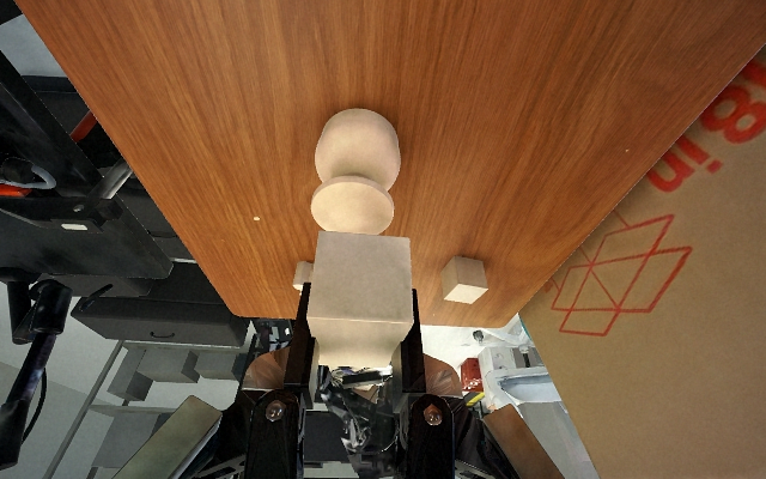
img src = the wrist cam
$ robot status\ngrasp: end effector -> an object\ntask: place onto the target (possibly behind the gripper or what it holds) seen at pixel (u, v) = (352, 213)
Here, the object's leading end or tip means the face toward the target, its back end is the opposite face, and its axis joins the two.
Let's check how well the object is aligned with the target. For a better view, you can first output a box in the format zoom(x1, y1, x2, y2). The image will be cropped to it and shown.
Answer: zoom(230, 100, 510, 380)
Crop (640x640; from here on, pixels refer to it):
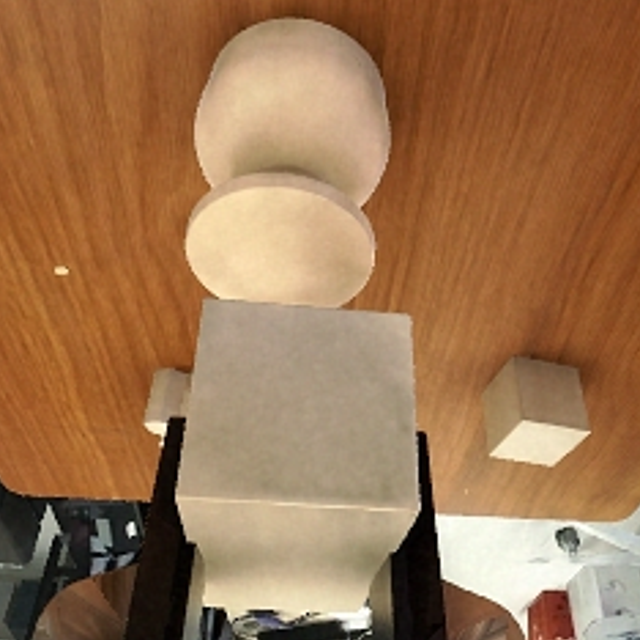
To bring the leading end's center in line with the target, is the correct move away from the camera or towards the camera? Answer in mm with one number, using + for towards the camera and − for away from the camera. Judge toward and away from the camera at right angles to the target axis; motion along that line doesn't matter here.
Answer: -6.2
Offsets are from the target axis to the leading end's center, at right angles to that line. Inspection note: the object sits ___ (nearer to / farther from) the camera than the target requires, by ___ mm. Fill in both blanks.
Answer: Nearer to, 6.2 mm
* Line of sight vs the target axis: 47°
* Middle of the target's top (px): (280, 259)
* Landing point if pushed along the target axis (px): (309, 242)
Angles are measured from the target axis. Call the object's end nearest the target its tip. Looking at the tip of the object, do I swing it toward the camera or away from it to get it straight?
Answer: Away
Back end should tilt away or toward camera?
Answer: toward
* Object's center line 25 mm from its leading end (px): (287, 545)
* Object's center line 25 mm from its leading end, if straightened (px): (286, 540)
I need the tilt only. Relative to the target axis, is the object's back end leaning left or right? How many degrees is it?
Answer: Right, 1°
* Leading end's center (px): (297, 401)
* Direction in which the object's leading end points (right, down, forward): [0.02, -0.84, 0.55]
